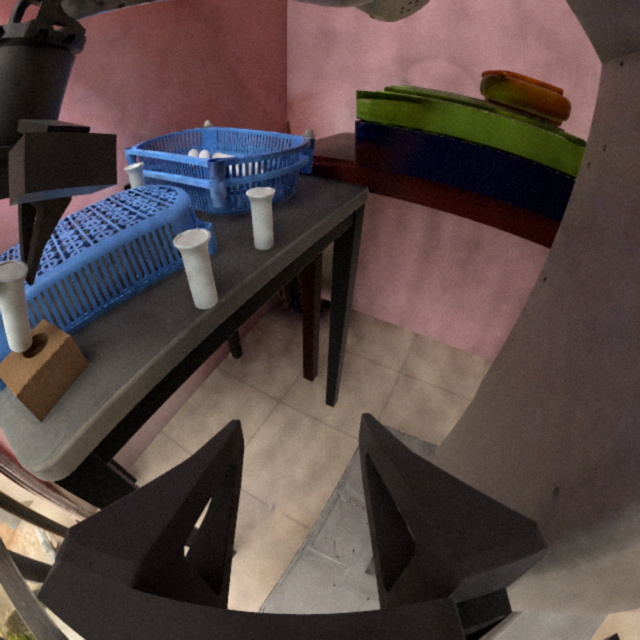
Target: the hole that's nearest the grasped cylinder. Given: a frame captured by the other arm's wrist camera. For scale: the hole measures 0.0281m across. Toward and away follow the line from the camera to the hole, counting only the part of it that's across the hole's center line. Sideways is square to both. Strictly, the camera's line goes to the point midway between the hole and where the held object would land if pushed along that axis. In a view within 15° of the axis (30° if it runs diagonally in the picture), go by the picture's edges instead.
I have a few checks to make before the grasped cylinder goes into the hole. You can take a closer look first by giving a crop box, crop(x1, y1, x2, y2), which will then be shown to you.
crop(0, 230, 160, 390)
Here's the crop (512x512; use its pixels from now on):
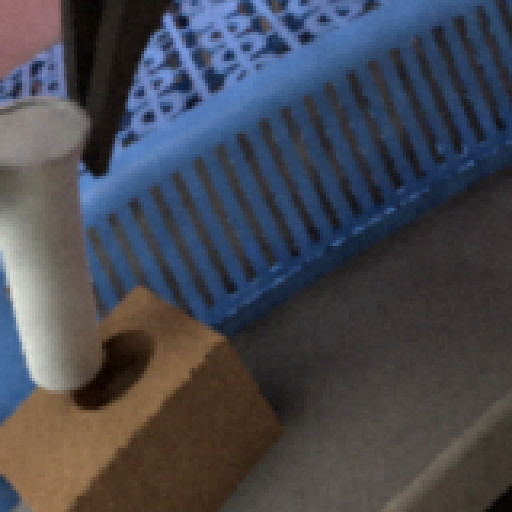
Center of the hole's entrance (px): (112, 368)
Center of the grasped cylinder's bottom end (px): (66, 362)
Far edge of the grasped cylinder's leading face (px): (54, 337)
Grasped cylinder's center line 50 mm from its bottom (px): (36, 193)
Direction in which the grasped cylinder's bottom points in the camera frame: [-0.40, 0.78, 0.48]
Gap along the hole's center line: 6.0 mm
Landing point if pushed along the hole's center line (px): (78, 379)
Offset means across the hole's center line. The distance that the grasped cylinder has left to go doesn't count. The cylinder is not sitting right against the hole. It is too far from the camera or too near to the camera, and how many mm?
Too far from the camera, by 8.1 mm.
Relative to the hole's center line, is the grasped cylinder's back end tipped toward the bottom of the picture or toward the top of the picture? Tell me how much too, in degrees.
Up, 18.7°
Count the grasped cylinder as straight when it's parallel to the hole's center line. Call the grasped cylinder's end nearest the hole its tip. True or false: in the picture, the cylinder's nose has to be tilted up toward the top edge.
True
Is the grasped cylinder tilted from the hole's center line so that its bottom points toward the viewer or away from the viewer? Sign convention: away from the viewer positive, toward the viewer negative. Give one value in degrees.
+15.5
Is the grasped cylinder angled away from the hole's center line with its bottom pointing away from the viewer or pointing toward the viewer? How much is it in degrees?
Away, 15.5°
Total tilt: 24.1°
